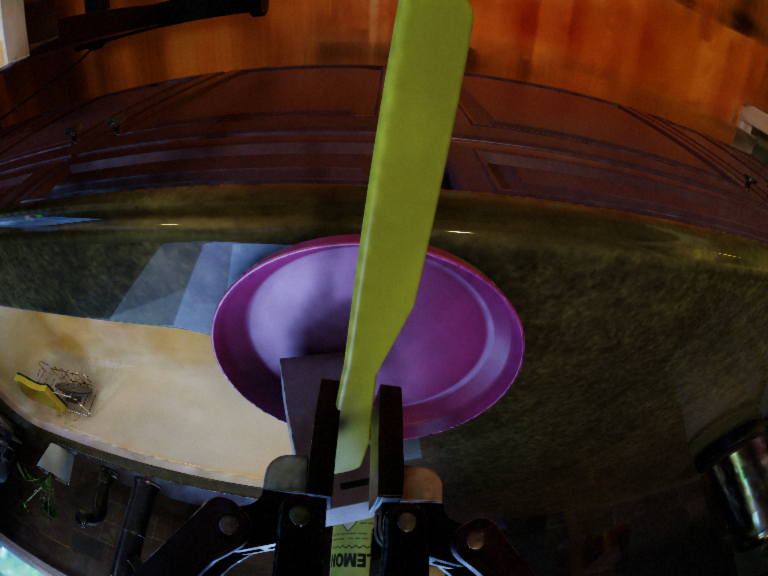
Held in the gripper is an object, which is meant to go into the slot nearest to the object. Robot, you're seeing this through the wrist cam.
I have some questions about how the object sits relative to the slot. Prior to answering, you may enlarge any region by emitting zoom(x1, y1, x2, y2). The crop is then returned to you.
zoom(270, 410, 390, 530)
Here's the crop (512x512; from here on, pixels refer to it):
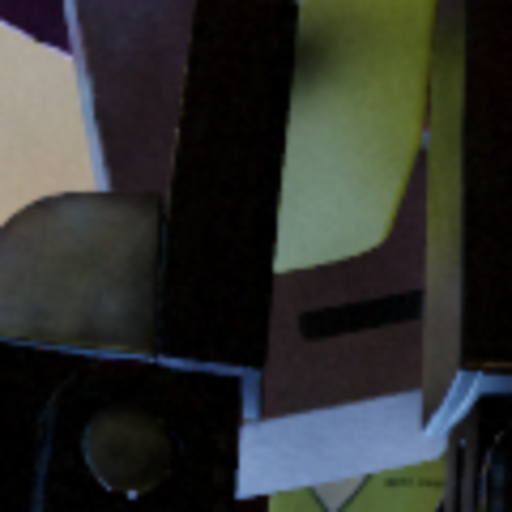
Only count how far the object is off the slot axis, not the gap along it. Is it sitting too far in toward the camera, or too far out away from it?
Too far in toward the camera
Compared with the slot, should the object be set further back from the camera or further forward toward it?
Further back
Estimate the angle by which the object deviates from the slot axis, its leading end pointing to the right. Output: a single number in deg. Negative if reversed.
1
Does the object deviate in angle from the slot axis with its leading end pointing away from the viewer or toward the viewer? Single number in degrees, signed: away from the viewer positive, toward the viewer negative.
1
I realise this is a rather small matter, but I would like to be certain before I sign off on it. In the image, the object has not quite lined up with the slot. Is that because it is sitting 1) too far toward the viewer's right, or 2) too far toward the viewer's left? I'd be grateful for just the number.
2
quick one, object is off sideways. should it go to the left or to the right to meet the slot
to the right
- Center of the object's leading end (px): (317, 253)
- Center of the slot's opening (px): (367, 315)
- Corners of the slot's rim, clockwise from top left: (295, 313), (430, 287), (438, 315), (302, 342)
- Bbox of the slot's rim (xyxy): [295, 287, 438, 342]
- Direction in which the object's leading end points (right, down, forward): [-0.15, 0.73, 0.67]
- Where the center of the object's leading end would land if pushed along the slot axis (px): (300, 323)
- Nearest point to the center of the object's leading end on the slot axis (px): (392, 244)
